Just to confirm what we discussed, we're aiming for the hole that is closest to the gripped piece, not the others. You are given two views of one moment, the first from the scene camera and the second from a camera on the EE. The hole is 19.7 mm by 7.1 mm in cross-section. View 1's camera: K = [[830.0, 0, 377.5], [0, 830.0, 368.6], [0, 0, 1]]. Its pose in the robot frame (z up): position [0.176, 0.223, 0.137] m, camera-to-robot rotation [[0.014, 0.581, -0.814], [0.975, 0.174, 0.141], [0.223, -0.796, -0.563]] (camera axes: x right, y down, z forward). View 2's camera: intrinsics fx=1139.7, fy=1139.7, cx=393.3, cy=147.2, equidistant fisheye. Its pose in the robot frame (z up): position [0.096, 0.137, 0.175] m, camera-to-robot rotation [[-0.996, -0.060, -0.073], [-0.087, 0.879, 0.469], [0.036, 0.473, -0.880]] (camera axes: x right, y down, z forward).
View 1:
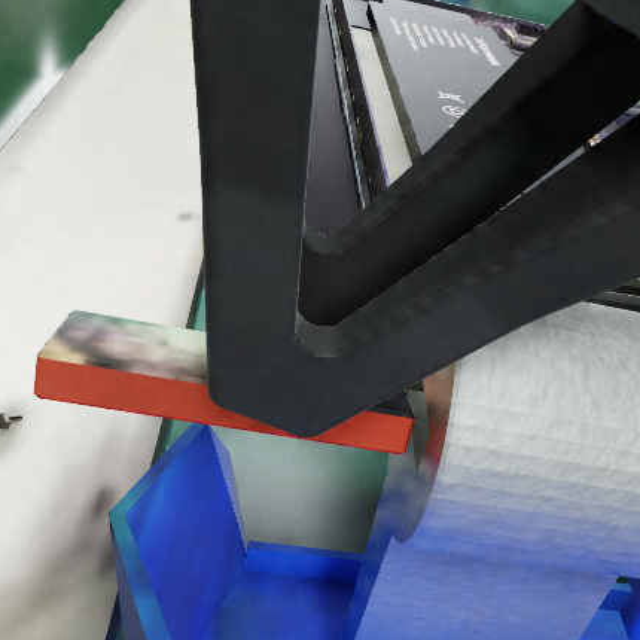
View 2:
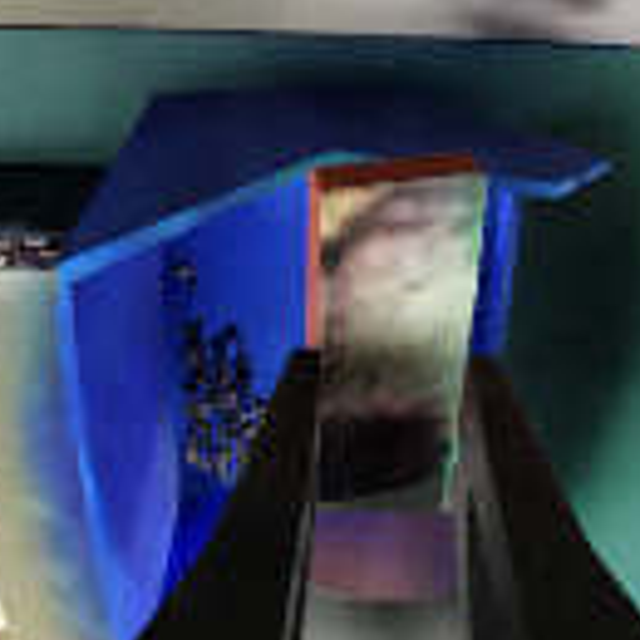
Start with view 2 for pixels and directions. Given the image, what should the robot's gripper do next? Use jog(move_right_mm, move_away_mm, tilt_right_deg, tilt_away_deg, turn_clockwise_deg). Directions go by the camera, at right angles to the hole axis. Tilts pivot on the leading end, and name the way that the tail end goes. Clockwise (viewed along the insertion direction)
jog(0.1, -0.2, 1, 1, 15)

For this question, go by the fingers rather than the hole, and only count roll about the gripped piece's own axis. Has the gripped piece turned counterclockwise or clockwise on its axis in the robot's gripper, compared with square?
Counterclockwise
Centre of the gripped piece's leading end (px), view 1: (402, 408)
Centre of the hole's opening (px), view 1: (417, 408)
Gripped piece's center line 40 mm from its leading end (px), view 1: (108, 359)
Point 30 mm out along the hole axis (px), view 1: (202, 373)
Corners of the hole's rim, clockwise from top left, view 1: (418, 349), (429, 434), (416, 475), (407, 387)
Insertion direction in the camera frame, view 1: [0.97, 0.17, 0.15]
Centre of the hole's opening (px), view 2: (378, 492)
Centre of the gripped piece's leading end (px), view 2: (379, 479)
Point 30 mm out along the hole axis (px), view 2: (395, 311)
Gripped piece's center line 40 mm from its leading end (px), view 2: (395, 225)
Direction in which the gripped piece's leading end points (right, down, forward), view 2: [-0.05, 0.87, 0.49]
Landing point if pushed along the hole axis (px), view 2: (378, 490)
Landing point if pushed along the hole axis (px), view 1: (417, 410)

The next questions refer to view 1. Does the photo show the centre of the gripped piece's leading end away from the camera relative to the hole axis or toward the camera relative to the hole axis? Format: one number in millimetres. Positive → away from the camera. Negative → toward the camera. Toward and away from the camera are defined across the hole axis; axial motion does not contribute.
+0.1
